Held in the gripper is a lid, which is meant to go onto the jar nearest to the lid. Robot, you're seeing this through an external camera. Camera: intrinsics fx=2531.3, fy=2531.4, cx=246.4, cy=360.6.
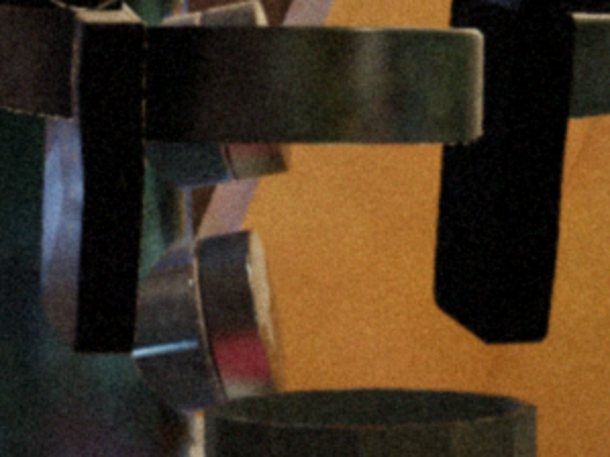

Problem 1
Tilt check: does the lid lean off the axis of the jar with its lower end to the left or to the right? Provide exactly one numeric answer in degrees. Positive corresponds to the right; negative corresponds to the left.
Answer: -1

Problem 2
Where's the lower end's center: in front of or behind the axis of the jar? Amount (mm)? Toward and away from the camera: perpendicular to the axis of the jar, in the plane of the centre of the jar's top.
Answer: 6 mm behind

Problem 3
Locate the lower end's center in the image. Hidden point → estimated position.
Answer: (291, 141)

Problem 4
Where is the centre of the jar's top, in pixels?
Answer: (368, 406)

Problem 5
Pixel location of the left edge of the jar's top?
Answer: (203, 408)

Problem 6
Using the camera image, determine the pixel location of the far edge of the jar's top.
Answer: (366, 387)

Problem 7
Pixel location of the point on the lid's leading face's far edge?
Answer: (293, 137)

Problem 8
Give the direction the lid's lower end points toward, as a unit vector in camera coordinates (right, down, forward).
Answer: [0.00, 0.99, 0.10]

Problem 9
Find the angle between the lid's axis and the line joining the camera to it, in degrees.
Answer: 89

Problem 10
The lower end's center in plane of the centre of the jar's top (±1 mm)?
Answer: No

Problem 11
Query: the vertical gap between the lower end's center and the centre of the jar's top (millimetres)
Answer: 30

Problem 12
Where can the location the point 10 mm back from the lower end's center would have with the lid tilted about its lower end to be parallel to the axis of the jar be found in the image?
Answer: (289, 53)

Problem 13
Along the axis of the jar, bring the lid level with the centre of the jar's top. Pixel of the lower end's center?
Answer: (295, 401)

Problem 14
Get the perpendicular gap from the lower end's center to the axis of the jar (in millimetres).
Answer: 10
